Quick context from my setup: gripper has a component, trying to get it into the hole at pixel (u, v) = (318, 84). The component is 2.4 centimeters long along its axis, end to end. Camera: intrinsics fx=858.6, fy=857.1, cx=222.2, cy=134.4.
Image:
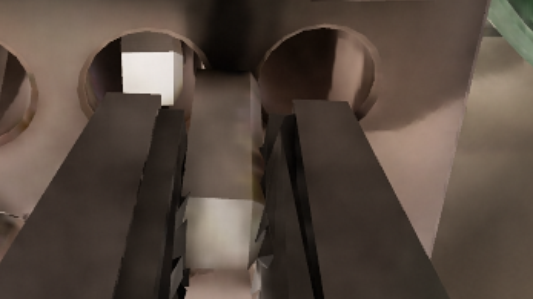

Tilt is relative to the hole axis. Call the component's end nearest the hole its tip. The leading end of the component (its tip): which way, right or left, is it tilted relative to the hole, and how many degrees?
Right, 6°
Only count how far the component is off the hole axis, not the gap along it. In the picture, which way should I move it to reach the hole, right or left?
right
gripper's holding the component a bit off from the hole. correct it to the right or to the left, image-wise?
to the right
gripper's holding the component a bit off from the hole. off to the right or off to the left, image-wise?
to the left
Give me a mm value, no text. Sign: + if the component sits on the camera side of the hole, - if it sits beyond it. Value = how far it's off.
3.2
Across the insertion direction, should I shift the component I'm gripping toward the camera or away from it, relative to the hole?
I should shift it away from the camera.
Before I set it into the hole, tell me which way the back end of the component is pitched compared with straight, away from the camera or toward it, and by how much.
Toward the camera by 9°
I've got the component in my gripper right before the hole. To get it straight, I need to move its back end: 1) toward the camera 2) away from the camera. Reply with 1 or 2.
2
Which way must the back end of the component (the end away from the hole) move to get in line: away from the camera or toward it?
Away from the camera
